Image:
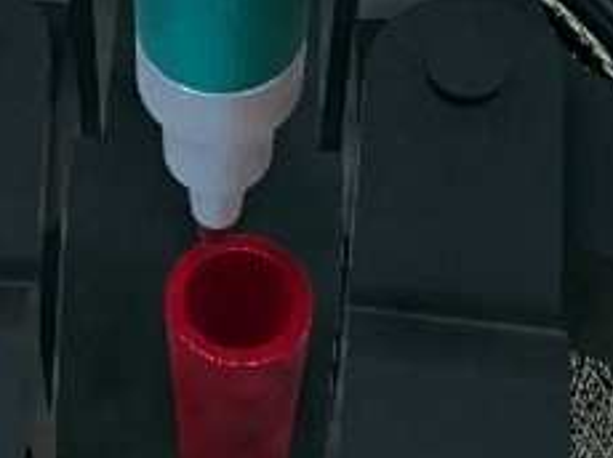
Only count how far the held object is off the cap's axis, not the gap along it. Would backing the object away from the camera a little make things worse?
Yes
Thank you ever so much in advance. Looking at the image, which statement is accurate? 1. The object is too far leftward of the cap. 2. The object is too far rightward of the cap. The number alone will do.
1
